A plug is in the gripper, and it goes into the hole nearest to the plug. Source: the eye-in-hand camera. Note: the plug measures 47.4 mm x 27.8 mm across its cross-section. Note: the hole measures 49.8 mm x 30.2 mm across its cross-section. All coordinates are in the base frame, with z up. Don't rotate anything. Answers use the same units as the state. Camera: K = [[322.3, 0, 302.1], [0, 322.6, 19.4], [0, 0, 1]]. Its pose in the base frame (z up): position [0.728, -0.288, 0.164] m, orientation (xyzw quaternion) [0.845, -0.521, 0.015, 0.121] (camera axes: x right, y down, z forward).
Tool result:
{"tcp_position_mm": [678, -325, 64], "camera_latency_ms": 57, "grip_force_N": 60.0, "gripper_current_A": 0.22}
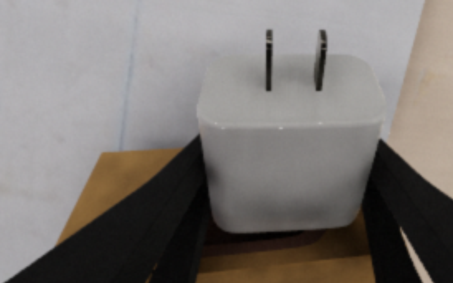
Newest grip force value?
60.0 N
